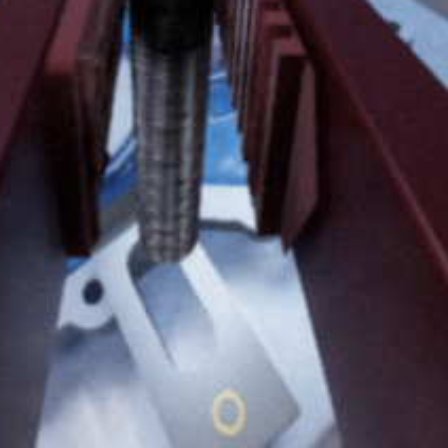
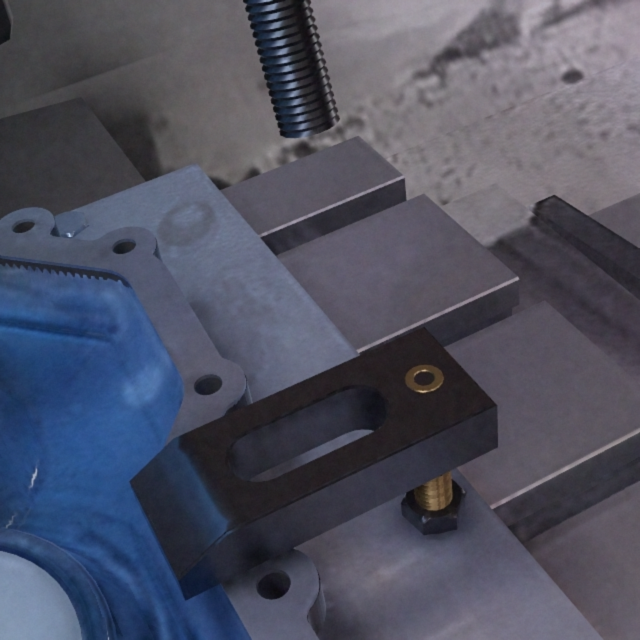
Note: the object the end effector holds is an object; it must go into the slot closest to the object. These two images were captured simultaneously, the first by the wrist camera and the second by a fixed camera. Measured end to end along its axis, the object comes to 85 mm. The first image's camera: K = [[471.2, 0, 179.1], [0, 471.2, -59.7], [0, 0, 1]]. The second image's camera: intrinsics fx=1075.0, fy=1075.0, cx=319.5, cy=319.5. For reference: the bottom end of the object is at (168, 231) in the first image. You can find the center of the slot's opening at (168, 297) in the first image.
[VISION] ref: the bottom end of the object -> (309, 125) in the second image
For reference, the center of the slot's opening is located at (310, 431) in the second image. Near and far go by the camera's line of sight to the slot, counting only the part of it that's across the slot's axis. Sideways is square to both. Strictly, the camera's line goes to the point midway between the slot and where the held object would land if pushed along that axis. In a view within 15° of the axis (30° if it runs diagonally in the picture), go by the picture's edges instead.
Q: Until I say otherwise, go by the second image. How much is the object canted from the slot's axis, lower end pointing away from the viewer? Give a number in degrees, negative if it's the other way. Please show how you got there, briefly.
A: If it were straight, the object would be seen about 59° from end-on
It's seen about 71° from end-on
Its rear end leans 71 - 59 = 12° away from the viewer, so its lower end points toward the viewer
=> -12
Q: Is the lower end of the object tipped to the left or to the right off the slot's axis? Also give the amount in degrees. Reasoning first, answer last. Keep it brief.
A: Lower end at (309, 125)
20 mm back along its center line: (288, 44)
If it were straight, that would be at (297, 48)
The difference has a component of 8.2 px to the left
At about 4.4 px/mm, that's 8.2 / 4.4 = 1.9 mm
Its rear end leans asin(1.9 / 20) = 5° that way, so its lower end points to the right
=> right, 5°
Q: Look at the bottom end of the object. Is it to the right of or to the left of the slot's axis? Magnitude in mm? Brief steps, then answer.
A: Lower end at (309, 125), slot at (310, 431)
Gap along the axis ≈ 89.8 mm
Pushed straight in, it lands at (350, 388)
Its miss has a component of 46.6 px to the right
Scale that way ≈ 3.47 px/mm
Offset = 46.6 / 3.47 = 13.4 mm
=> right, 13.4 mm
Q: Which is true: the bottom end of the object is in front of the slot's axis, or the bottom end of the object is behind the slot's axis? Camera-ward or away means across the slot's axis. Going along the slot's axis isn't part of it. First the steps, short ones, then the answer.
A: The second image: lower end at (309, 125), slot at (310, 431)
The first image: lower end at (168, 231), slot at (168, 297)
Let g be the gap along the axis, d the offset away from the second image's camera, and s the offset to the right in the second image
s ≈ 13.4 mm
In the second image it looks 71.1 mm out along the axis: 0.68 g + 0.73 d - 0.02 s = 71.1
In the first image it looks 7.6 mm across the axis (right is positive): 0.92 d - 0.39 s = 7.6
Solving: g = 90.0 mm, d = 13.9 mm
=> behind
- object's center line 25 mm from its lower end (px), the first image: (169, 168)
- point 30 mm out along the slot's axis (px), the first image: (153, 270)
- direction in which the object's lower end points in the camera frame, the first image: [-0.02, 0.86, 0.51]
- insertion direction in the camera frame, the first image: [0.17, 0.77, 0.61]
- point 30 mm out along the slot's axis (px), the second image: (295, 355)
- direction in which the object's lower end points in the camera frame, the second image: [0.24, 0.84, 0.49]
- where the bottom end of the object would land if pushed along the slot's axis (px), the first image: (213, 329)
